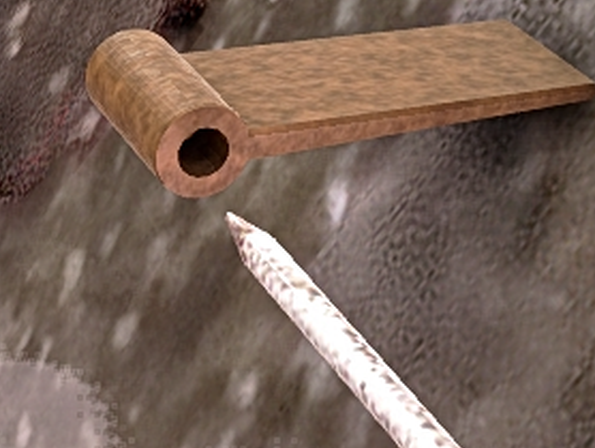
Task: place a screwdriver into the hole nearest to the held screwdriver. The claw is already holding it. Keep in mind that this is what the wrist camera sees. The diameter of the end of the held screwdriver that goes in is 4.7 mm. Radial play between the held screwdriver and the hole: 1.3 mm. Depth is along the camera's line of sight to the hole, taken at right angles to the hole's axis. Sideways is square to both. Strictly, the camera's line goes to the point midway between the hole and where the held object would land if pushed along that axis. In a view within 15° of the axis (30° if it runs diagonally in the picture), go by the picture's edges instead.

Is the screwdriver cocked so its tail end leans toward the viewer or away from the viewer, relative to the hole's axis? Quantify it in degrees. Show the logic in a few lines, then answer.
If it were straight, the screwdriver would be seen about 37° from end-on
It's seen about 38° from end-on
Its tail end leans 38 - 37 = 1° away from the viewer, so its leading end points toward the viewer
Answer: 1° away

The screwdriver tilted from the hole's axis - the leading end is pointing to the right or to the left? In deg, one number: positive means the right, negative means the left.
1

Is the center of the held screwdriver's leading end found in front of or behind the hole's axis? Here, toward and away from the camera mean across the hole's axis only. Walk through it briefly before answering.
Leading end at (229, 216), hole at (203, 152)
Gap along the axis ≈ 12.3 mm
Pushed straight in, it lands at (192, 174)
Its miss has a component of 9.1 px away from the viewer
Scale that way ≈ 6.24 px/mm
Offset = 9.1 / 6.24 = 1.5 mm
Answer: Behind

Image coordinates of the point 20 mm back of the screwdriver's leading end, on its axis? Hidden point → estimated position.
(296, 295)

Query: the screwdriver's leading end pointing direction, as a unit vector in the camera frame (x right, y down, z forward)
[-0.51, -0.52, 0.69]
